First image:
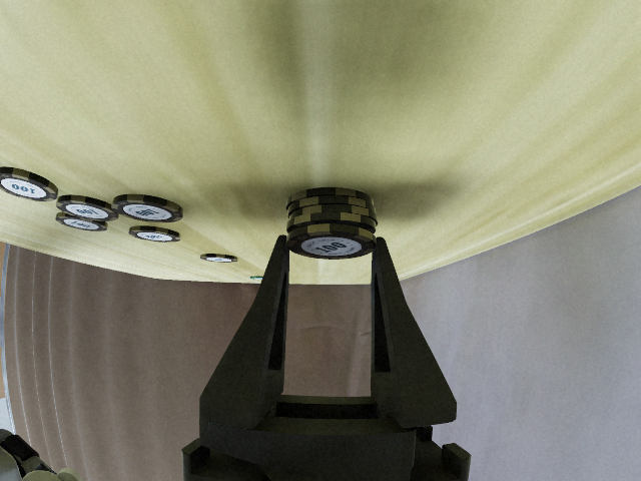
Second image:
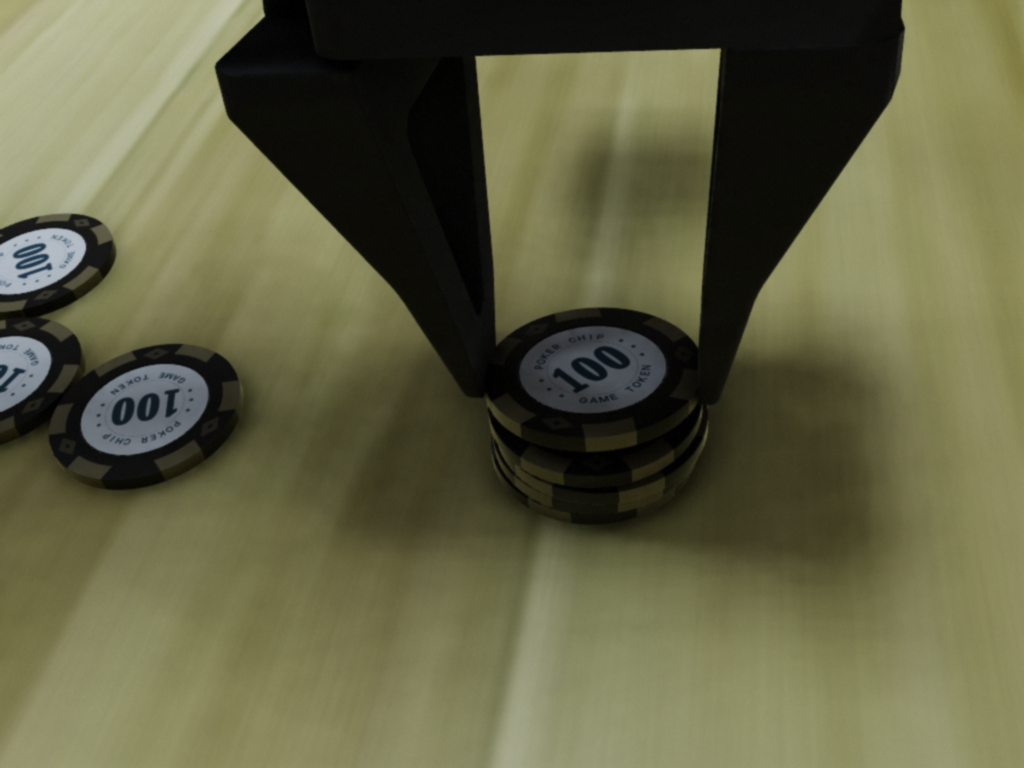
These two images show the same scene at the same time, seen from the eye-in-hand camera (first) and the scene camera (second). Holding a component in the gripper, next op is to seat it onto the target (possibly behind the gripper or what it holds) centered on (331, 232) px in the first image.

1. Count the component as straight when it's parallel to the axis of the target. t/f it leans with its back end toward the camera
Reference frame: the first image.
true
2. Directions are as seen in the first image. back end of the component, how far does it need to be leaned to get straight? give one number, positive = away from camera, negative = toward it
+7°
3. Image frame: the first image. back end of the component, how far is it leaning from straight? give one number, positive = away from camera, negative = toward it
-7°
